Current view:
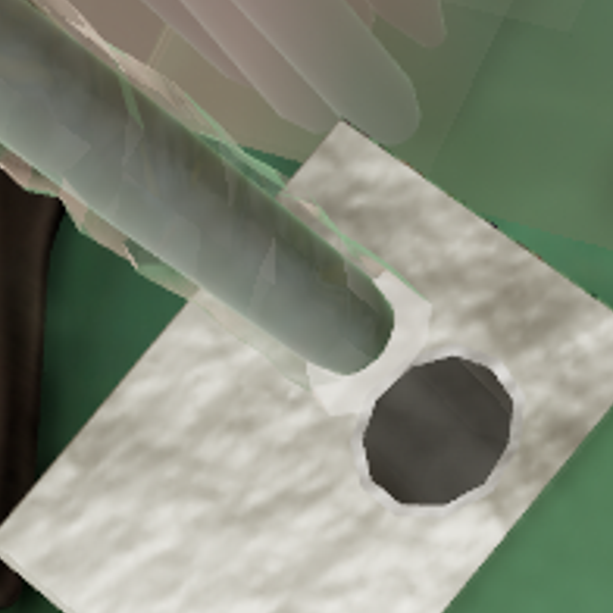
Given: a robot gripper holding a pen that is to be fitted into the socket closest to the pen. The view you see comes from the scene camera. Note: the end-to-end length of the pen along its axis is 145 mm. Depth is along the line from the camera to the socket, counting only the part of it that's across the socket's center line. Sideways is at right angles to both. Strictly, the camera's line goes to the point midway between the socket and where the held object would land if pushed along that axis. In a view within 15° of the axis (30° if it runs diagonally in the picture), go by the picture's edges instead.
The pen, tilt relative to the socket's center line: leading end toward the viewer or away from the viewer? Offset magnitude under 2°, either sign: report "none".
Toward
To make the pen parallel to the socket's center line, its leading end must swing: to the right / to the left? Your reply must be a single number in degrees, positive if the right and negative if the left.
-6
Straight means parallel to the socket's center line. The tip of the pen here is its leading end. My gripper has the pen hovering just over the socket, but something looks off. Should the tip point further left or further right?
Further left.
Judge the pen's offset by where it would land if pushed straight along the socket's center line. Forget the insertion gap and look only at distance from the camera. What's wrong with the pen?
Too close to the camera.
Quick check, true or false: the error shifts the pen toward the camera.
True
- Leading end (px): (367, 342)
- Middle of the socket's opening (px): (438, 431)
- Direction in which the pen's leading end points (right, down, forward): [0.57, 0.43, 0.70]
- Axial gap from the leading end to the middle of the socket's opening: 24.2 mm
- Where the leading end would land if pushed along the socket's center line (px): (461, 437)
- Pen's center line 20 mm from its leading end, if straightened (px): (282, 256)
